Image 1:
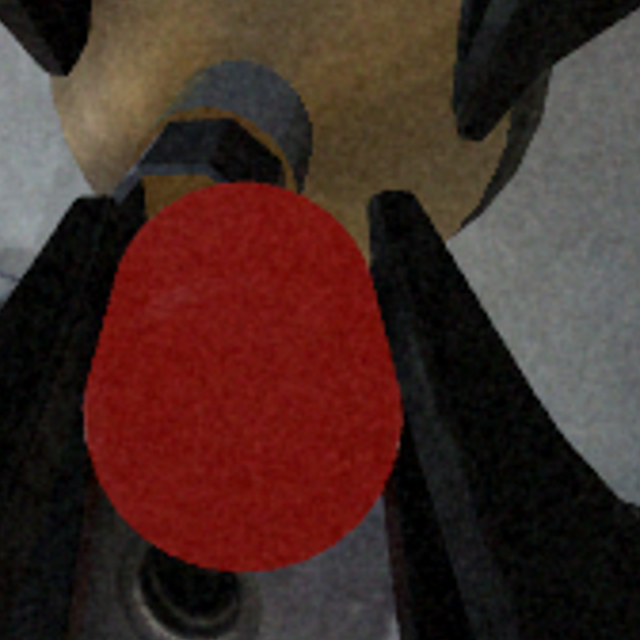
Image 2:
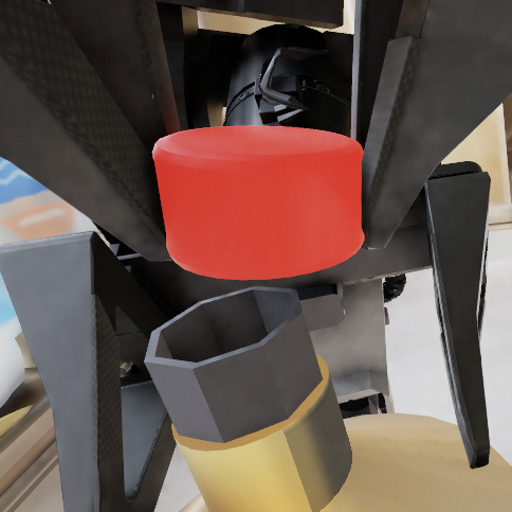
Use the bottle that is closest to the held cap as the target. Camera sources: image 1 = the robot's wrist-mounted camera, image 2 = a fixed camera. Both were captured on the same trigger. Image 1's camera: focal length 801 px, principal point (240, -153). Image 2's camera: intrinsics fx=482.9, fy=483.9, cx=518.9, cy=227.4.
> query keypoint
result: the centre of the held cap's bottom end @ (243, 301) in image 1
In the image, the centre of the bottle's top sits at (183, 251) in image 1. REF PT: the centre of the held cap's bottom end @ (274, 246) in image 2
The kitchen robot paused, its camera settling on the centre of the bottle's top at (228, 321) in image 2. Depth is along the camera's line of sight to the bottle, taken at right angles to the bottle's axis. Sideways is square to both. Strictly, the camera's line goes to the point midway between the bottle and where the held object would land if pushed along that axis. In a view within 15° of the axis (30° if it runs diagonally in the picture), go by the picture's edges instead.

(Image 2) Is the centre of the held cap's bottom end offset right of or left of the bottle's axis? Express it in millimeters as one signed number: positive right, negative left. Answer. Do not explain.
10.9
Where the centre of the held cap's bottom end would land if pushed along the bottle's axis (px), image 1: (259, 247)
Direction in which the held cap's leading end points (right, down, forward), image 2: [-0.09, 0.94, 0.32]
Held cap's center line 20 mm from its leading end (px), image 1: (242, 430)
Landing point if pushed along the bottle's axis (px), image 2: (291, 301)
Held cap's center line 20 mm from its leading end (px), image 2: (266, 138)
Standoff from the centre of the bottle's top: 11.8 mm
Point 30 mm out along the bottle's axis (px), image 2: (170, 163)
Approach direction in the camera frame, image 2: [0.07, 0.92, 0.39]
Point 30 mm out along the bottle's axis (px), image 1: (108, 414)

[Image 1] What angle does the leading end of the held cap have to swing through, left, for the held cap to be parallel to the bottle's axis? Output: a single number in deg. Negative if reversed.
-10

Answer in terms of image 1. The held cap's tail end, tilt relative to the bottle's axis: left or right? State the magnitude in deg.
Right, 10 deg
